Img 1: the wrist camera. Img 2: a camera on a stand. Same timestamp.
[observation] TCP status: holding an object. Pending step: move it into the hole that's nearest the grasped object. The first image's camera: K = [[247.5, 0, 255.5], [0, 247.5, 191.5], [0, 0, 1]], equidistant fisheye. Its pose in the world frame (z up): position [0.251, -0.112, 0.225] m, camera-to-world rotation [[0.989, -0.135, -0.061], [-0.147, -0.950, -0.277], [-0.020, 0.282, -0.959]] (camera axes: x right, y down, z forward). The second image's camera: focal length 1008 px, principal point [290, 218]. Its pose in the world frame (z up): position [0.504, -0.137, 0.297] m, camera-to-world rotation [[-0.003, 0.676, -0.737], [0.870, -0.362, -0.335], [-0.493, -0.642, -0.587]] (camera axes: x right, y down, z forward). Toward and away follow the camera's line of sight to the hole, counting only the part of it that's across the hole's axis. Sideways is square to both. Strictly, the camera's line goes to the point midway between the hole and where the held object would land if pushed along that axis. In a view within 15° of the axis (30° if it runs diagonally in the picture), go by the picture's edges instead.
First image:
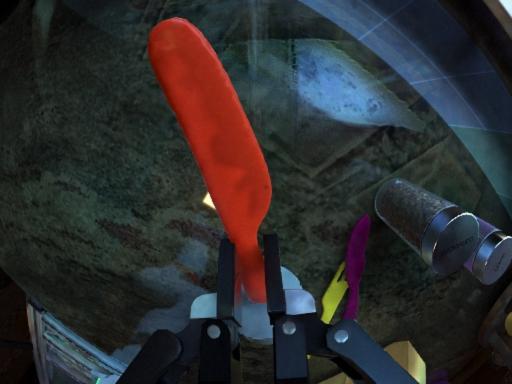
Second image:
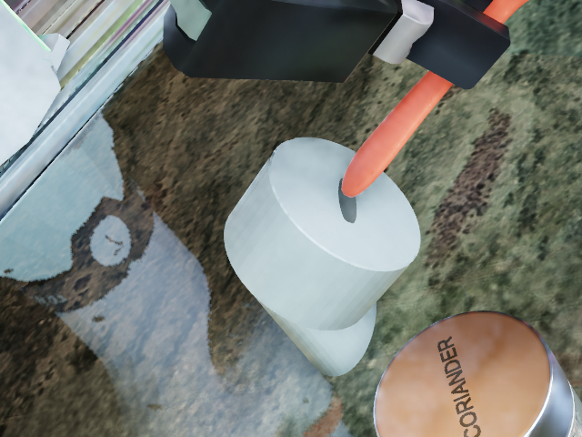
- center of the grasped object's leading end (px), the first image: [263, 302]
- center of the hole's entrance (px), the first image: [262, 298]
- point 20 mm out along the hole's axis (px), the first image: [258, 290]
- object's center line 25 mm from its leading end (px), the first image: [260, 290]
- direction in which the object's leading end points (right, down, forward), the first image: [0.13, 0.70, 0.71]
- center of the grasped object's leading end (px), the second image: [343, 190]
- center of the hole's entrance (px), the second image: [347, 200]
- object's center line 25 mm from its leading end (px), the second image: [384, 143]
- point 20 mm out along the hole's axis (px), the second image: [377, 162]
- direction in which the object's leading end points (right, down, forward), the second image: [-0.52, 0.62, 0.59]
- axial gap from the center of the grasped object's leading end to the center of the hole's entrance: 4.2 mm
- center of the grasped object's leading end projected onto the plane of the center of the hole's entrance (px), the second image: [337, 198]
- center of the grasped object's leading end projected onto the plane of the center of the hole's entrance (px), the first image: [264, 304]
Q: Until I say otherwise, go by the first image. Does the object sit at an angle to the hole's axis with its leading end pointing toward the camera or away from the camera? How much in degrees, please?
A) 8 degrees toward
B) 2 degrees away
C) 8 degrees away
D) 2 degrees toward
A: D
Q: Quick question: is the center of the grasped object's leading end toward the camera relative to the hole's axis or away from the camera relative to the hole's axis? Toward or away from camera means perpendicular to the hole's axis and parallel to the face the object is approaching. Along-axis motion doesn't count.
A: toward
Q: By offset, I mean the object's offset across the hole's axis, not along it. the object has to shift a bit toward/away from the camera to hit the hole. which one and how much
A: away, 4.6 mm
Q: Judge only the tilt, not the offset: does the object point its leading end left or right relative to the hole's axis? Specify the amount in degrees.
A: 1 degree left
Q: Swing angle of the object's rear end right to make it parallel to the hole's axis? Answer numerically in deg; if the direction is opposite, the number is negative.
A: -1
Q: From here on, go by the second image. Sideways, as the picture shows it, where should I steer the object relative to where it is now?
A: Further right
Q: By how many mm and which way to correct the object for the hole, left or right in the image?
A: 3.3 mm right
